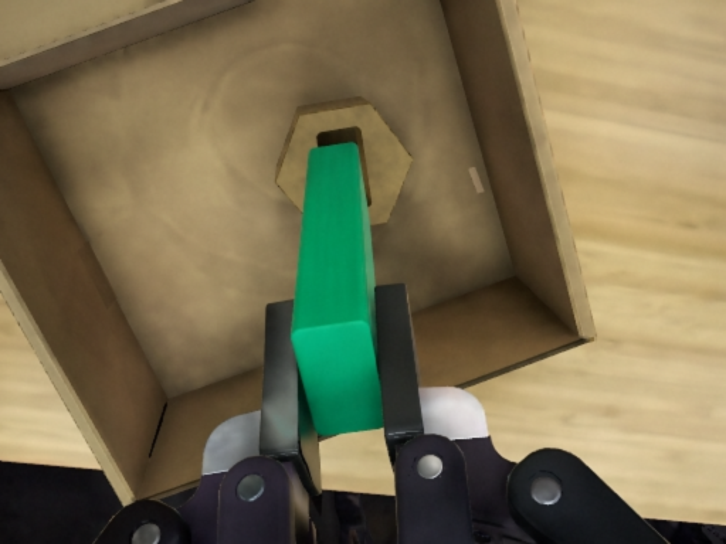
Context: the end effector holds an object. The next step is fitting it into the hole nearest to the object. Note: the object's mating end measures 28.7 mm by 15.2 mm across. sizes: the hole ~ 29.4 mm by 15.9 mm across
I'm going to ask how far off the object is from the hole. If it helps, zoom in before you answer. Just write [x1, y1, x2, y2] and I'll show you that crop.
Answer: [140, 20, 540, 420]
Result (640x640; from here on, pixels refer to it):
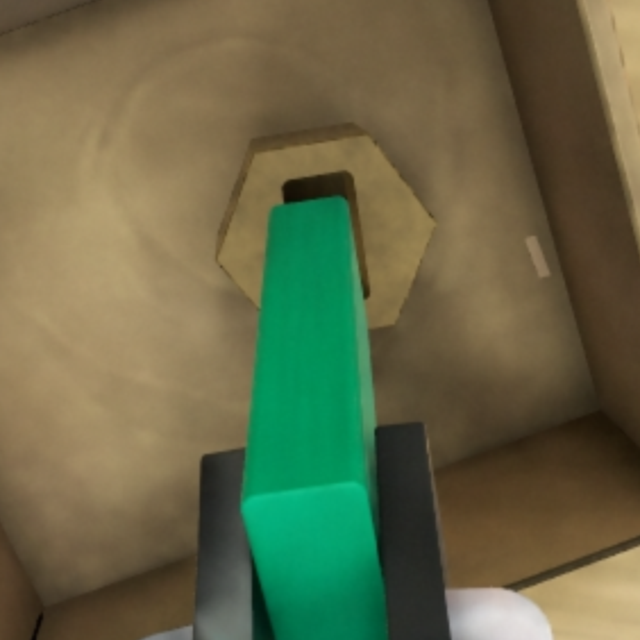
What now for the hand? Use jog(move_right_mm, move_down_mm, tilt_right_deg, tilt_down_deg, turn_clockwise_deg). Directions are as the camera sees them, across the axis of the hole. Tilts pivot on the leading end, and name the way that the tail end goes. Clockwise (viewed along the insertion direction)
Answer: jog(3.9, 0.0, 4, -14, 1)
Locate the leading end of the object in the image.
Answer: (319, 268)
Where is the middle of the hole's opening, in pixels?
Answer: (327, 241)
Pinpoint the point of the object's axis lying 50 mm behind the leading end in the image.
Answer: (320, 407)
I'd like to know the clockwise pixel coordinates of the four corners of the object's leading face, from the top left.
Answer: (267, 205), (346, 193), (368, 327), (294, 337)
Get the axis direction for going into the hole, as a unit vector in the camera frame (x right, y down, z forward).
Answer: [-0.11, -0.32, 0.94]
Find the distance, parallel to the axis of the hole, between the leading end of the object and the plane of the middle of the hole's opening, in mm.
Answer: Hard to tell from nearly end-on: probably 13 to 38 mm. A look from the side would settle it.
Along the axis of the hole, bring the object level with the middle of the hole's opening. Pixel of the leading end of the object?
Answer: (309, 242)
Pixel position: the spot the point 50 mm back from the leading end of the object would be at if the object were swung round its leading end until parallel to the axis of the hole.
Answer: (344, 335)
